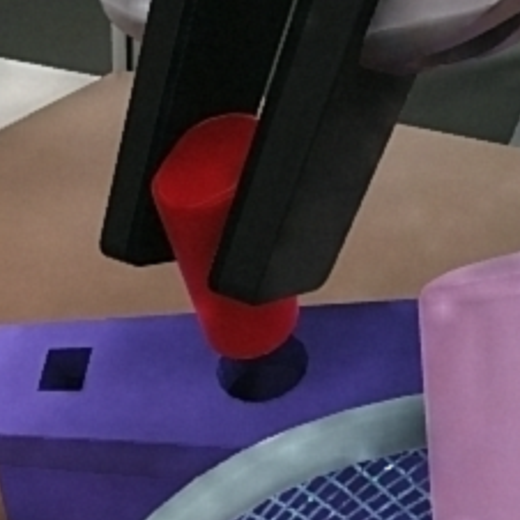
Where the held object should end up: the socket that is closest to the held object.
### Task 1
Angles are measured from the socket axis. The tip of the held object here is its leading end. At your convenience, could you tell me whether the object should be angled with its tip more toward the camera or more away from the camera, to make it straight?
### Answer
Toward

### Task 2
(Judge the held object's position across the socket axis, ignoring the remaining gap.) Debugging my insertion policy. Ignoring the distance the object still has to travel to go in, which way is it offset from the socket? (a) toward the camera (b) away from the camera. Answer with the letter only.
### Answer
a

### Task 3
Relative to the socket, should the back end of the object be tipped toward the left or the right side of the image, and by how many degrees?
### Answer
Toward the right side, 2 degrees

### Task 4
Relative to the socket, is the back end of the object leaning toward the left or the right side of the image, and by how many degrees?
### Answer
Toward the left side, 2 degrees

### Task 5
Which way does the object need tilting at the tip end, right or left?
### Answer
Left
